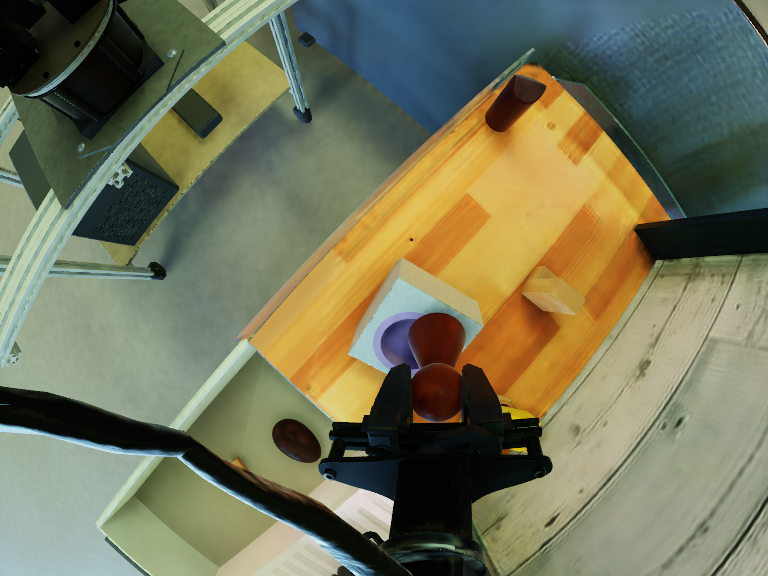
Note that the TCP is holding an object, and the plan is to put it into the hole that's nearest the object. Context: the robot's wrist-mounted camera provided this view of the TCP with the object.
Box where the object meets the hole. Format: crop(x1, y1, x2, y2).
crop(380, 240, 550, 410)
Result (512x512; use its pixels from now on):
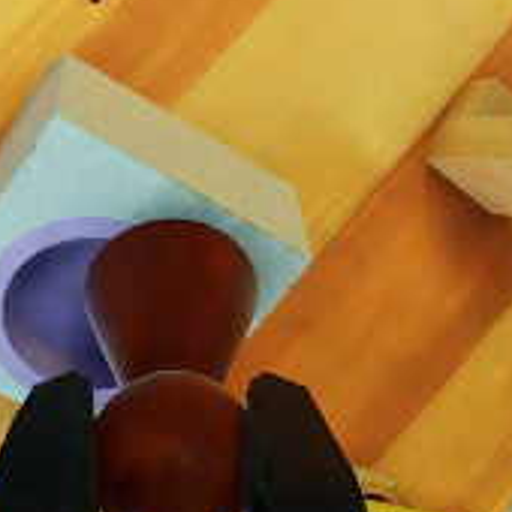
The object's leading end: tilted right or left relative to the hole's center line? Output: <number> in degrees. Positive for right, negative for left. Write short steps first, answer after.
Leading end at (171, 293)
50 mm back along its center line: (172, 437)
If it were straight, that would be at (176, 437)
The difference has a component of 4.1 px left
At about 5.48 px/mm, that's 4.1 / 5.48 = 0.7 mm
Its tail end leans asin(0.7 / 50) = 1° that way, so its leading end points right
Final answer: 1
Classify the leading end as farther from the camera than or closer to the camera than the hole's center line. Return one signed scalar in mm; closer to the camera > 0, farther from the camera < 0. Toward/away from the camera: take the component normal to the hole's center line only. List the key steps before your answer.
Leading end at (171, 293), hole at (92, 317)
Gap along the axis ≈ 2.1 mm
Pushed straight in, it lands at (171, 288)
Its miss has a component of 30.1 px closer to the camera
Scale that way ≈ 3.76 px/mm
Offset = 30.1 / 3.76 = 8.0 mm
Final answer: 8.0
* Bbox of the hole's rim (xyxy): [1, 237, 183, 390]
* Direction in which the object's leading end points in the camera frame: [0.12, -0.41, 0.90]
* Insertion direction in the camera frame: [0.10, -0.41, 0.91]
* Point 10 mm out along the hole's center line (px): (90, 342)
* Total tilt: 1°
